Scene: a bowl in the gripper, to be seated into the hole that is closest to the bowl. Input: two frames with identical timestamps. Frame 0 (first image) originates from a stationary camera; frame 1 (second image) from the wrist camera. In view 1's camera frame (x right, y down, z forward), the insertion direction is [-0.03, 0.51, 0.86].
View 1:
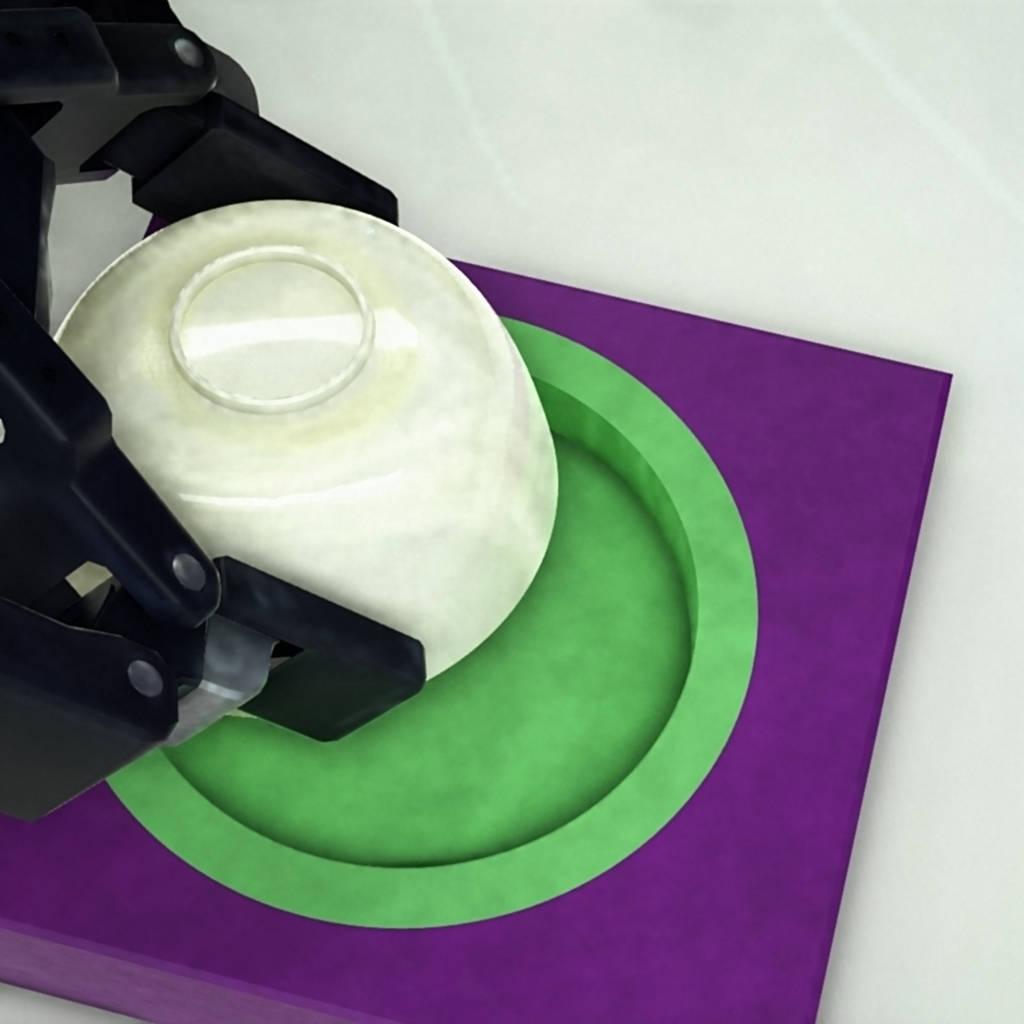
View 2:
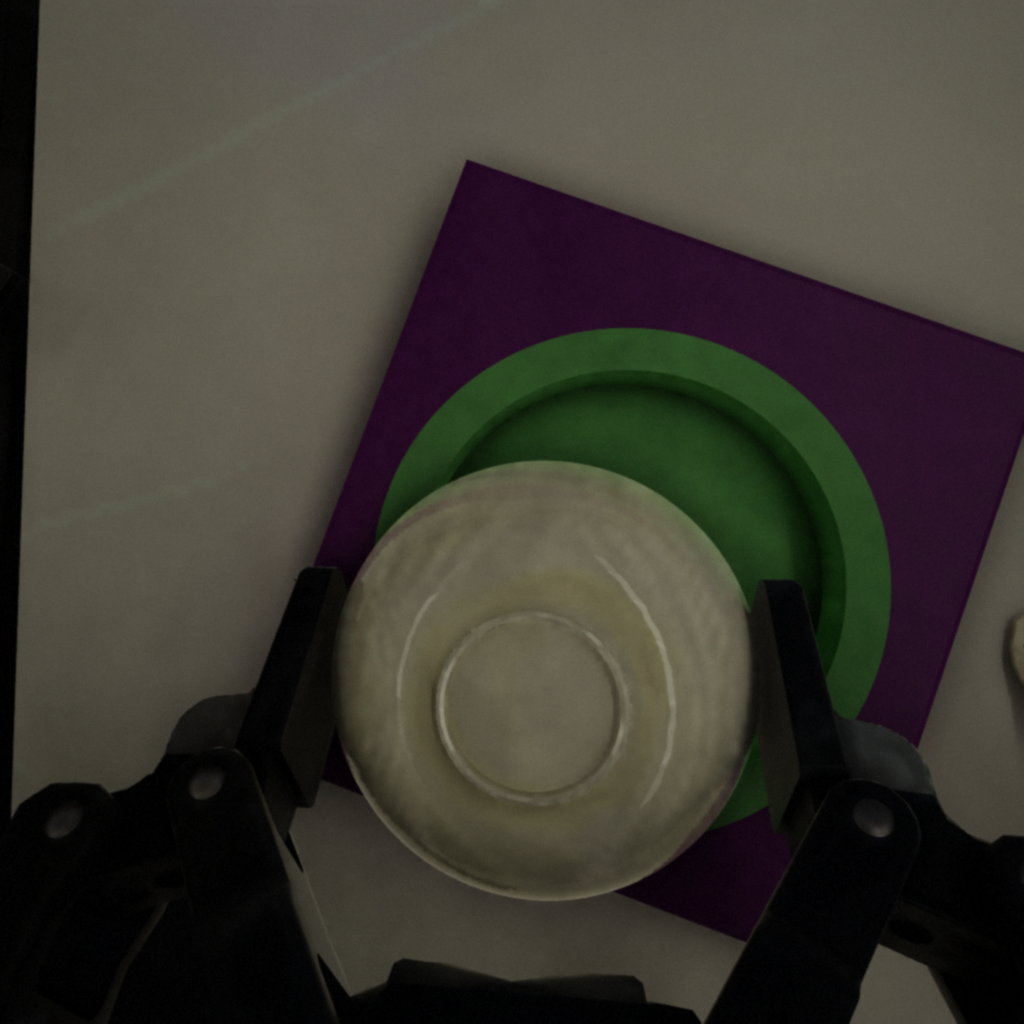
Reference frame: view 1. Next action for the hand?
Tilt the bowl's tail end 4° to the near side, pivoting on its leading end. Shift the bowl 17.1 mm right and 17.3 mm to the near side. Then guide it straight in.
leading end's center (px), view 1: (286, 482)
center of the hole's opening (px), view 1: (408, 595)
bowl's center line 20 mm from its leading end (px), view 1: (280, 400)
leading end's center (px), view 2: (543, 668)
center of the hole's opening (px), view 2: (629, 580)
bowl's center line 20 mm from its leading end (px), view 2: (537, 684)
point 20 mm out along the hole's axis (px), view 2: (644, 584)
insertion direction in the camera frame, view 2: [0.02, 0.05, 1.00]
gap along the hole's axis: 5.7 mm
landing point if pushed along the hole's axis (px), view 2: (543, 663)
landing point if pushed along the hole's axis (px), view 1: (288, 502)
